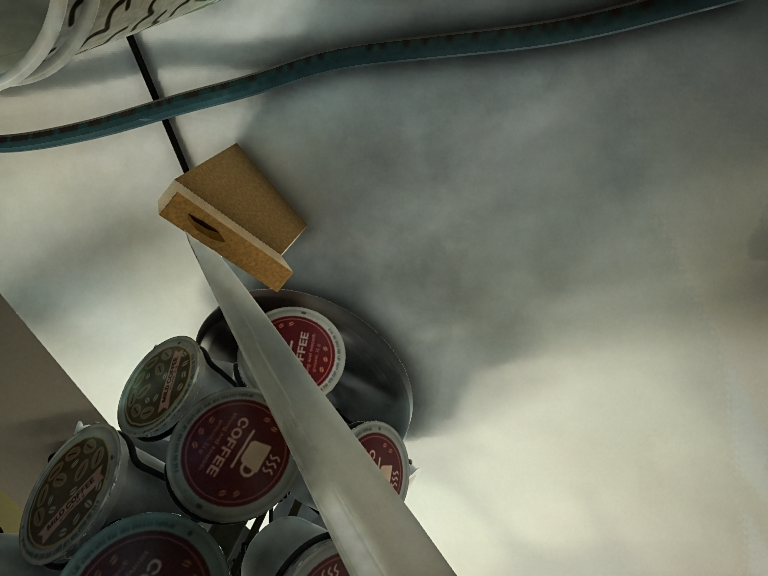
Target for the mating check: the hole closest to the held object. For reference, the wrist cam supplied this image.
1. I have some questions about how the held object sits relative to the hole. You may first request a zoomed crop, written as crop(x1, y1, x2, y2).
crop(120, 160, 270, 310)
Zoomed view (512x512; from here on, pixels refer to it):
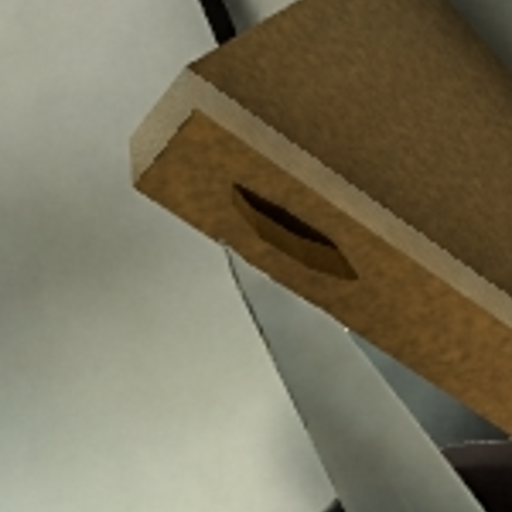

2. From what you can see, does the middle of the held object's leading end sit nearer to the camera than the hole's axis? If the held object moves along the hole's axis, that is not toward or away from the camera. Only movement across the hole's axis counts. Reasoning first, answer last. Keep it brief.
Leading end at (280, 287), hole at (292, 237)
Gap along the axis ≈ 24.6 mm
Pushed straight in, it lands at (260, 224)
Its miss has a component of 20.5 px nearer to the camera
Scale that way ≈ 8.5 px/mm
Offset = 20.5 / 8.5 = 2.4 mm
=> Yes

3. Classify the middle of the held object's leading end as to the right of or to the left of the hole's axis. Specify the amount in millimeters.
Left, 2.9 mm

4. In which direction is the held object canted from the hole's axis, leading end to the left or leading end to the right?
Left

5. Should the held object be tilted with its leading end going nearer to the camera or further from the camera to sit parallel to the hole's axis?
Further

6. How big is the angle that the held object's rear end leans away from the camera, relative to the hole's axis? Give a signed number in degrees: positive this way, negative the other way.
+4

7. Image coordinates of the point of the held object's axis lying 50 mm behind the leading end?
(398, 497)

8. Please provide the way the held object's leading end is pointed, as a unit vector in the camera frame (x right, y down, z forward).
[-0.47, -0.41, 0.78]

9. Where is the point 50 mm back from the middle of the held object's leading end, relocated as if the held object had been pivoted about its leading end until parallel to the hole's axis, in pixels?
(337, 472)
